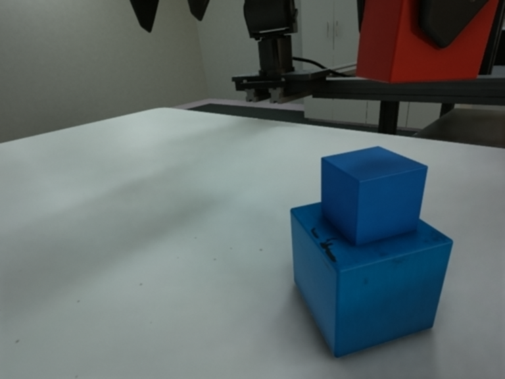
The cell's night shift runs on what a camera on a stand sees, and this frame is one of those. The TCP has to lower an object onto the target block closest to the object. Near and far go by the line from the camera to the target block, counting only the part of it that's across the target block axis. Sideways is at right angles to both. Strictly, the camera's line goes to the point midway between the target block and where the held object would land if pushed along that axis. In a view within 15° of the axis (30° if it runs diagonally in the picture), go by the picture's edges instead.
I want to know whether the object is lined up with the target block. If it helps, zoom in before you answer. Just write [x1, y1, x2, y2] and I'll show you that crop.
[225, 0, 505, 280]
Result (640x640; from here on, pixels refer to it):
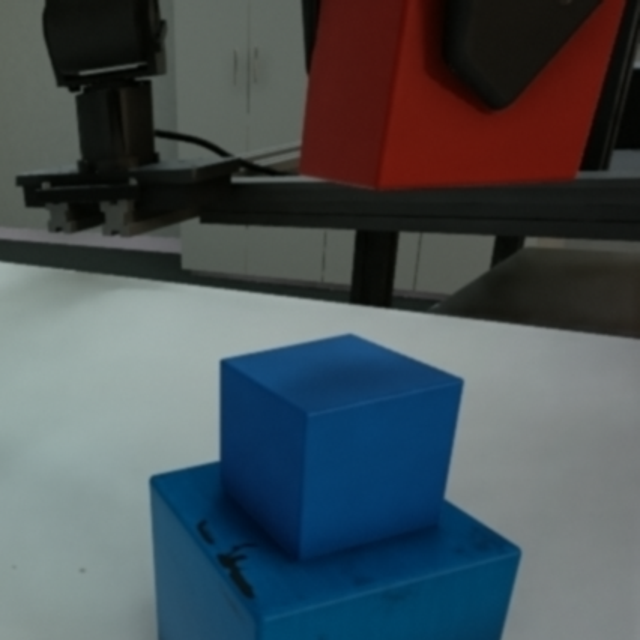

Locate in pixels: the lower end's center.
(420, 178)

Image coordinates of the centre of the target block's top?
(331, 366)

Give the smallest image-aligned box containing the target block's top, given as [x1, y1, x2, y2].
[217, 330, 468, 414]

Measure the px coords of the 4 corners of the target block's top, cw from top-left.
(217, 357), (351, 330), (468, 377), (305, 414)

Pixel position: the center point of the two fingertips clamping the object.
(397, 90)

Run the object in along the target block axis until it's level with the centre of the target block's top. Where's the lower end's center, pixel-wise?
(398, 357)

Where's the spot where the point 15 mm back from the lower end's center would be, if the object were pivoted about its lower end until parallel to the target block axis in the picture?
(433, 71)

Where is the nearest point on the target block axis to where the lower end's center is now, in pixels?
(345, 187)

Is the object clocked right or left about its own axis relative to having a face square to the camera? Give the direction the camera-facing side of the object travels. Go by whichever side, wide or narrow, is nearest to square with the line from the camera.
Right

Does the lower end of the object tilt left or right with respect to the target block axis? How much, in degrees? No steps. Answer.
Left, 3 deg

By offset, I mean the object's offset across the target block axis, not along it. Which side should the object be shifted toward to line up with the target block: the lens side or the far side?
the lens side

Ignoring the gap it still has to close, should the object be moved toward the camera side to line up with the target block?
Yes

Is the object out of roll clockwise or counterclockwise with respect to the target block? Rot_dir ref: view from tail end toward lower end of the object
Clockwise

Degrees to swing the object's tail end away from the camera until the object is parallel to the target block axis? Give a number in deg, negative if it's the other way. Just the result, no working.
-2

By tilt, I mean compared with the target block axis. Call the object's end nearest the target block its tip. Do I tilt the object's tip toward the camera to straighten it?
No.

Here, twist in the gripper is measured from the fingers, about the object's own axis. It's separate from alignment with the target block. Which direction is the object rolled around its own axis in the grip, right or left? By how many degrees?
Left, 10 deg
